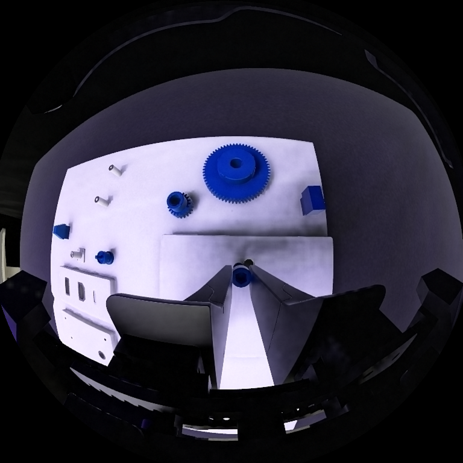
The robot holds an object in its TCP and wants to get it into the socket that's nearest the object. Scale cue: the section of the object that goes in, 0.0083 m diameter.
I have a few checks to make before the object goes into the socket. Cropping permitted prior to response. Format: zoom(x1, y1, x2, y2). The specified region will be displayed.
zoom(200, 200, 300, 300)
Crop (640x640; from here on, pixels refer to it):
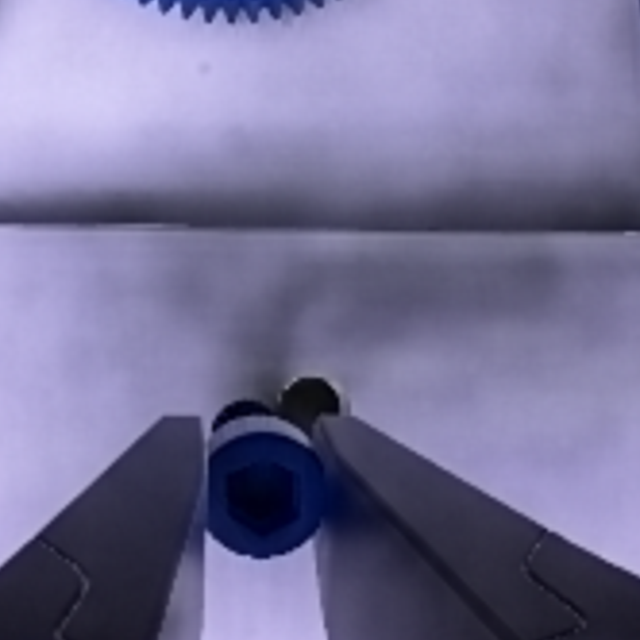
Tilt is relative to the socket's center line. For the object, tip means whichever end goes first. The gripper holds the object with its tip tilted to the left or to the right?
The tip is tilted to the left.
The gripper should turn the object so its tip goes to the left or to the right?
So the tip goes to the right.
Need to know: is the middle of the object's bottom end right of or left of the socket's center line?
Left
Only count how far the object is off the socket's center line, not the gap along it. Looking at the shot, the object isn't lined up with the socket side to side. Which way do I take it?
Right
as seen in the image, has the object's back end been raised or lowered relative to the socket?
it's been lowered.
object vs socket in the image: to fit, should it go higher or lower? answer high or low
high
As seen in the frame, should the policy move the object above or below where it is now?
Above
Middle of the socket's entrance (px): [313, 412]
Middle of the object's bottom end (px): [245, 432]
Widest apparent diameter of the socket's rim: 74 px
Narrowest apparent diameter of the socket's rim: 72 px
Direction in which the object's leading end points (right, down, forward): [-0.01, 0.00, 1.00]
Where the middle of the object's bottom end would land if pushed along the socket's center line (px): [245, 431]
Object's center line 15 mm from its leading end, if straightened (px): [245, 440]
